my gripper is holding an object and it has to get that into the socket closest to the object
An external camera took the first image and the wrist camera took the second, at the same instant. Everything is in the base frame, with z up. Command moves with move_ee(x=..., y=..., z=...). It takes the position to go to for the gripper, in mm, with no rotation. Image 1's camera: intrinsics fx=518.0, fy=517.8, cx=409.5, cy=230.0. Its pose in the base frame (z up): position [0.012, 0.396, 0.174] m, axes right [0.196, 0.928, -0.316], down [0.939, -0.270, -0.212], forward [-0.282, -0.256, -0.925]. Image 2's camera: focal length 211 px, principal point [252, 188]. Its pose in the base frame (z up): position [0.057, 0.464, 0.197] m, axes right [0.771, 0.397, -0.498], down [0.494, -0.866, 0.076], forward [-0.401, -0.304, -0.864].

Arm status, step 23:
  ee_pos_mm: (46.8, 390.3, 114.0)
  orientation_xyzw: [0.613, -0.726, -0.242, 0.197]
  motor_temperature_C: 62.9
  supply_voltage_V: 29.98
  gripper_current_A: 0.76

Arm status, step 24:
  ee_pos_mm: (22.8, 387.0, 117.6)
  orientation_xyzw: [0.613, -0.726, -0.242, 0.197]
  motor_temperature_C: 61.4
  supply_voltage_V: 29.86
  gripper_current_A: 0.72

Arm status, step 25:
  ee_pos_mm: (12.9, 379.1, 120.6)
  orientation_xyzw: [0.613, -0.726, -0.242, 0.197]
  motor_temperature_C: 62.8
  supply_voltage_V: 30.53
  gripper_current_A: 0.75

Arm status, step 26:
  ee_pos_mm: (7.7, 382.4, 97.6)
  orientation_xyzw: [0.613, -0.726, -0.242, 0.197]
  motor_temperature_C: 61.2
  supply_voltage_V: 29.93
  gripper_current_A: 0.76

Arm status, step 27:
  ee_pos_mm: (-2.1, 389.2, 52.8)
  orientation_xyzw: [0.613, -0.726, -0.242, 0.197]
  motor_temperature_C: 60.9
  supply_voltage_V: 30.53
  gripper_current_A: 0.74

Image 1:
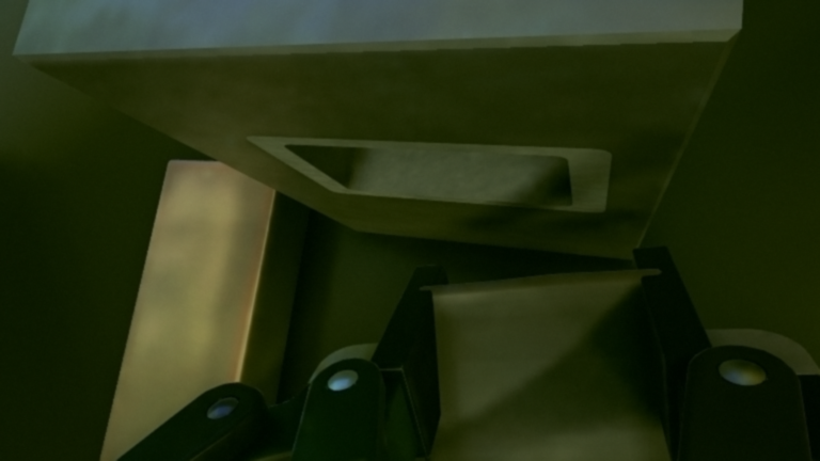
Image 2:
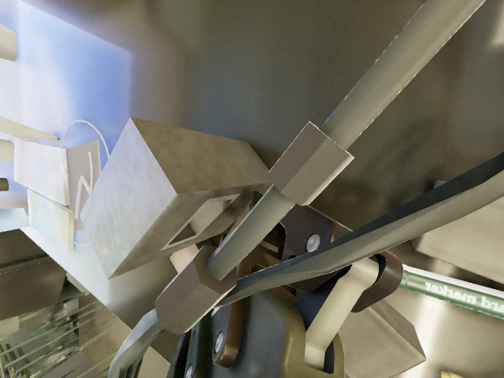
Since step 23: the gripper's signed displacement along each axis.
(-48.9, -1.1, -61.2)

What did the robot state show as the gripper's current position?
(-2.1, 389.2, 52.8)
